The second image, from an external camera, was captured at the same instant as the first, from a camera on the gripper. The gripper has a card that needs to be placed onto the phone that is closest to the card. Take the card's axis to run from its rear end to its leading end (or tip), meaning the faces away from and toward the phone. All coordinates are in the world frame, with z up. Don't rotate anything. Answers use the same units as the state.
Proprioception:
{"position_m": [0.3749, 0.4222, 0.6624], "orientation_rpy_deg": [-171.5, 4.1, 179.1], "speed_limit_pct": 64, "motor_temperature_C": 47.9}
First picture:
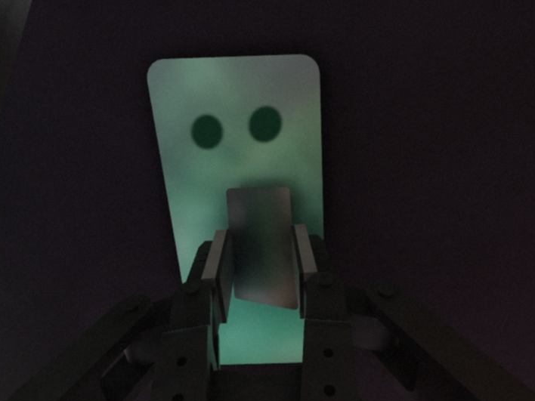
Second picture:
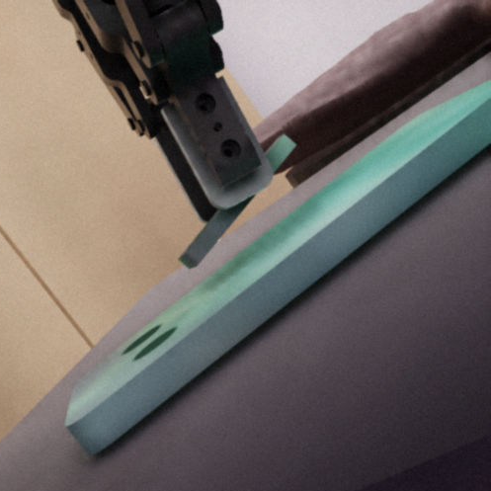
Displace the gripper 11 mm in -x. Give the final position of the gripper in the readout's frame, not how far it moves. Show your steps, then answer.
Now at [0.3749, 0.4222, 0.6624]
Move by [-0.0110, 0.0000, 0.0000]
x: 0.3749 - 0.0110 = 0.3639
y: 0.4222 + 0.0000 = 0.4222
z: 0.6624 + 0.0000 = 0.6624
So: [0.3639, 0.4222, 0.6624]
